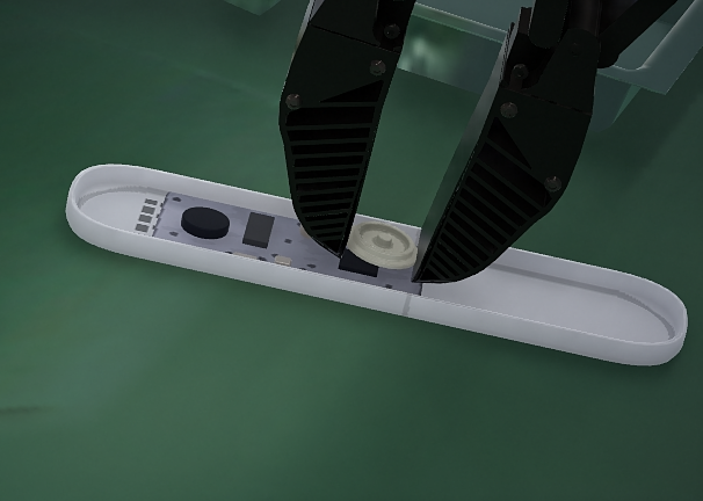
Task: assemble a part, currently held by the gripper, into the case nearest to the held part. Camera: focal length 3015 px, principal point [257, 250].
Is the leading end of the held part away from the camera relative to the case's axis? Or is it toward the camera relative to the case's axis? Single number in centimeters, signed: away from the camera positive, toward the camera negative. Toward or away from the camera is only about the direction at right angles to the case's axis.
-0.21
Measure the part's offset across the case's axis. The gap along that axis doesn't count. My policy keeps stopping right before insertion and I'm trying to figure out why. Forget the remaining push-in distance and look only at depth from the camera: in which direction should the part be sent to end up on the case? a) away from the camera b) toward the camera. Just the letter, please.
a
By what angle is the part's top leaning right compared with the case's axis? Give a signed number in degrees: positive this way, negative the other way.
6
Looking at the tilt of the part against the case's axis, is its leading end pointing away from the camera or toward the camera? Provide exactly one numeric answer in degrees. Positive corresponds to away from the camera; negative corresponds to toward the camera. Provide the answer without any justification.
1
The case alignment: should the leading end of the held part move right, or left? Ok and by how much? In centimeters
Left, 0.03 cm
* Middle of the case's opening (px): [378, 253]
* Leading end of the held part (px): [381, 248]
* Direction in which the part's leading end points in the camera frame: [-0.27, 0.83, 0.48]
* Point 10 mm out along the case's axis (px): [386, 217]
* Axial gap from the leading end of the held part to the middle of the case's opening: 0.26 cm
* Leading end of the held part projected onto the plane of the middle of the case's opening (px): [378, 257]
